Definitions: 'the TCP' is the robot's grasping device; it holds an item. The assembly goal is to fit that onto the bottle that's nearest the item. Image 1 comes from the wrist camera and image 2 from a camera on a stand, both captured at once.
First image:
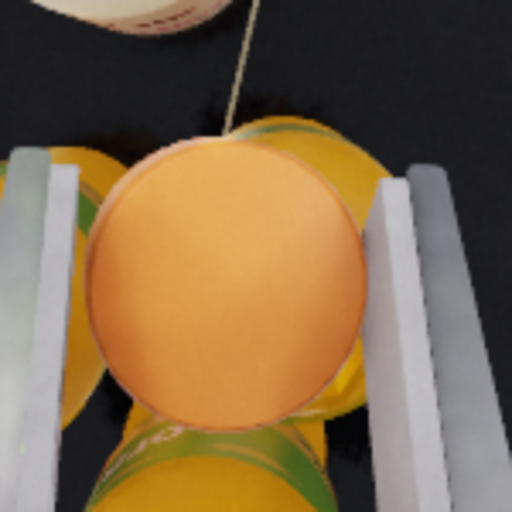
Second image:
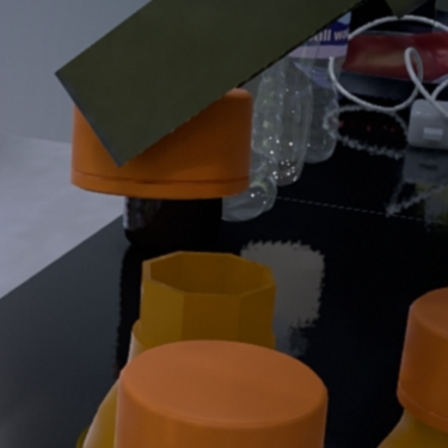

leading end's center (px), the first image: (214, 268)
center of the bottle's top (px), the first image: (292, 317)
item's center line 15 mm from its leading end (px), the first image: (227, 282)
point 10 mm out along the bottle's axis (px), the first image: (294, 331)
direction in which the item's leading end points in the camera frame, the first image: [-0.14, 0.15, 0.98]
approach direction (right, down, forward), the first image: [0.00, 0.11, 0.99]
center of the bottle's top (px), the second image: (208, 273)
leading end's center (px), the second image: (159, 186)
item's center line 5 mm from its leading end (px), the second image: (160, 159)
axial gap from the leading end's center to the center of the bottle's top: 1.93 cm
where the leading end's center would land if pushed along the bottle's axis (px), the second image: (153, 286)
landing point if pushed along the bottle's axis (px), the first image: (220, 248)
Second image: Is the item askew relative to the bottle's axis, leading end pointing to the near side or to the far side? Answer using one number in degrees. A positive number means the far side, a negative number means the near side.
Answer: -8
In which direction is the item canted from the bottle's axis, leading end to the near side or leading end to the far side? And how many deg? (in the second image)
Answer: near side, 8 degrees
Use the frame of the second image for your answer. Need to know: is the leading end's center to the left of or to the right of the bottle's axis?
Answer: left
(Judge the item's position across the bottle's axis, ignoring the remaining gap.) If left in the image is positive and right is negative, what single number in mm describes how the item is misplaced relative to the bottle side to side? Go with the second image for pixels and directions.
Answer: +10.2 mm
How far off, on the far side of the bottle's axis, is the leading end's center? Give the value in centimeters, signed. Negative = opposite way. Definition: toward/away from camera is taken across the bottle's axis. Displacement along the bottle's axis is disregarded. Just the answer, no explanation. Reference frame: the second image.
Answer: -0.91
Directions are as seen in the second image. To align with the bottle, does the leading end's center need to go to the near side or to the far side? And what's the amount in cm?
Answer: far side, 0.91 cm
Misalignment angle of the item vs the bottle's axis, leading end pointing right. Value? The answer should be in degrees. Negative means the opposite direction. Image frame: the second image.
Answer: 1
